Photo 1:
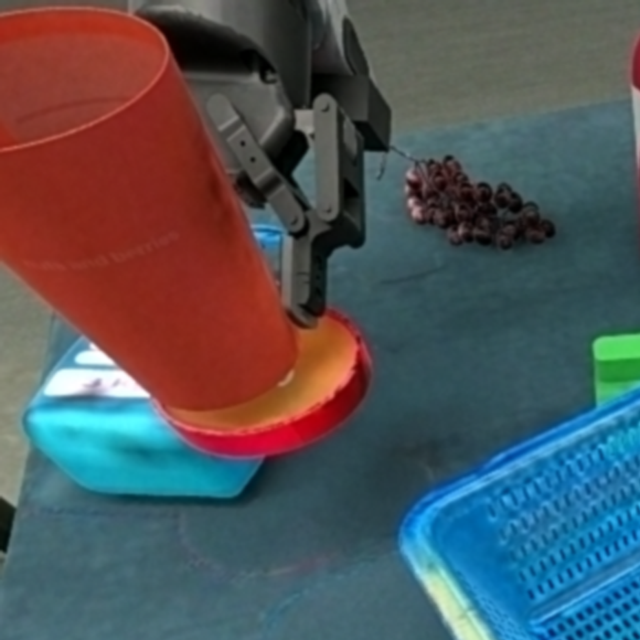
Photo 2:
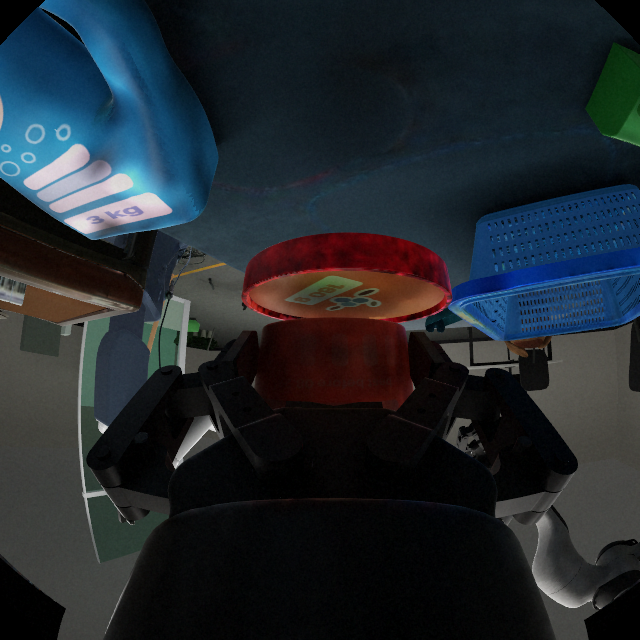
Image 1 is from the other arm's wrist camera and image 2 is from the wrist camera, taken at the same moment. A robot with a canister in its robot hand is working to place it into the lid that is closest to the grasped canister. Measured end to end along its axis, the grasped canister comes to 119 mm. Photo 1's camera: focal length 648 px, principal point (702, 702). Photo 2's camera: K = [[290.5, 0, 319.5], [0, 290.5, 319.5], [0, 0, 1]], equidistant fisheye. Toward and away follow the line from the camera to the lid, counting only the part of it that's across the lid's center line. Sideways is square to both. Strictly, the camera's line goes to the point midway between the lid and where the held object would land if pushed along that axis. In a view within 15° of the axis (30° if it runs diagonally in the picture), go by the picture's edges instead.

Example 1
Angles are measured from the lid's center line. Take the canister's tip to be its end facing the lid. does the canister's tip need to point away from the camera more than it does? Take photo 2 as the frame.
yes

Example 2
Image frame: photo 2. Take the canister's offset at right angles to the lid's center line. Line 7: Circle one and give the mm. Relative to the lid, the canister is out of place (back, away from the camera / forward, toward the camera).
Back, away from the camera, 11 mm

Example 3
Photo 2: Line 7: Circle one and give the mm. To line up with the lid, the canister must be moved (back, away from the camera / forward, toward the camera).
Forward, toward the camera, 11 mm

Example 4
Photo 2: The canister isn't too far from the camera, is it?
Yes, it is.

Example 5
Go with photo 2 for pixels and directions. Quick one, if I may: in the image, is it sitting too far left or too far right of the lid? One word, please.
left

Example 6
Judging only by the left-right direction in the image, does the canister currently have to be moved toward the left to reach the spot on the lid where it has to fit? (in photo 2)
No
